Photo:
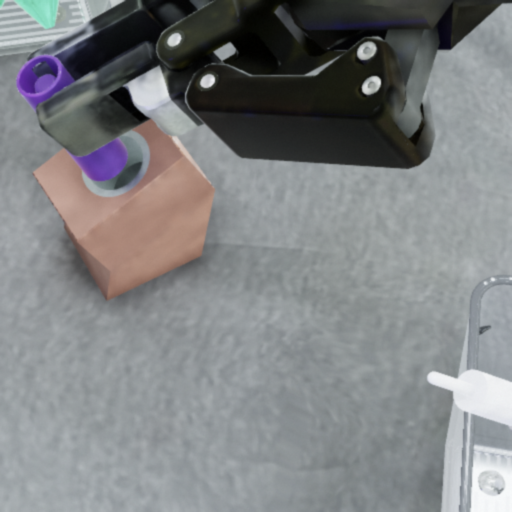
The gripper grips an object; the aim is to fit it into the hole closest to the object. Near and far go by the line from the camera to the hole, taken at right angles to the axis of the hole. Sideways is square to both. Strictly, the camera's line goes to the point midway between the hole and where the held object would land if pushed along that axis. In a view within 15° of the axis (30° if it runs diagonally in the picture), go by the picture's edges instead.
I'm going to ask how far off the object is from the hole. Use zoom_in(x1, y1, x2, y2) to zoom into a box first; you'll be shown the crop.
zoom_in(20, 50, 220, 250)
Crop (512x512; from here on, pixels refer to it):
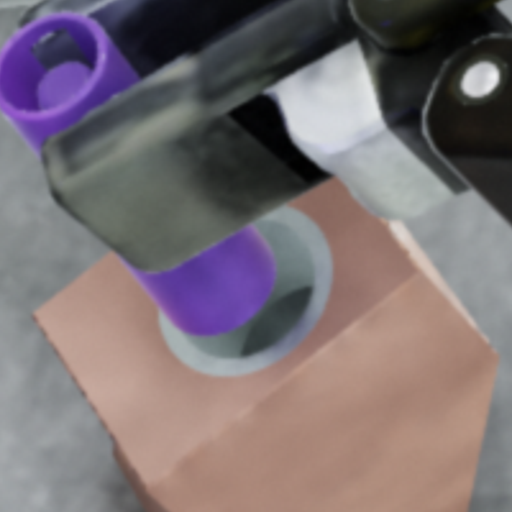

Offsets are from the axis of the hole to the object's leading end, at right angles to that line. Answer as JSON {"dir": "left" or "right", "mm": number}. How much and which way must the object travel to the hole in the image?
{"dir": "right", "mm": 1.6}

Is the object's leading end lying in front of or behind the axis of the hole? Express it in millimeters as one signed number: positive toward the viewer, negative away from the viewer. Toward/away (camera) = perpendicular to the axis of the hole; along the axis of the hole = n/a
1.0

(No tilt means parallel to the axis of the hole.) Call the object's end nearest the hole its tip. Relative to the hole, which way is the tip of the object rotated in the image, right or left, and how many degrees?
Left, 4.5 degrees

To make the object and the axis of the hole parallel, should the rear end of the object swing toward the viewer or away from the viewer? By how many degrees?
Toward, 3.1°

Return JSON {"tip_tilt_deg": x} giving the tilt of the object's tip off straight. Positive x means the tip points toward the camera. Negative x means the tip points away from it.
{"tip_tilt_deg": 3.1}
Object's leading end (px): (219, 283)
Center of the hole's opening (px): (244, 288)
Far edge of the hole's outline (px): (201, 245)
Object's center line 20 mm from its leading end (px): (145, 189)

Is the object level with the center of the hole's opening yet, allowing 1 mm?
No
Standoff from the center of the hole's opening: 5.3 mm
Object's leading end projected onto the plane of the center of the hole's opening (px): (239, 303)
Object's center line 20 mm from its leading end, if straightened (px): (140, 204)
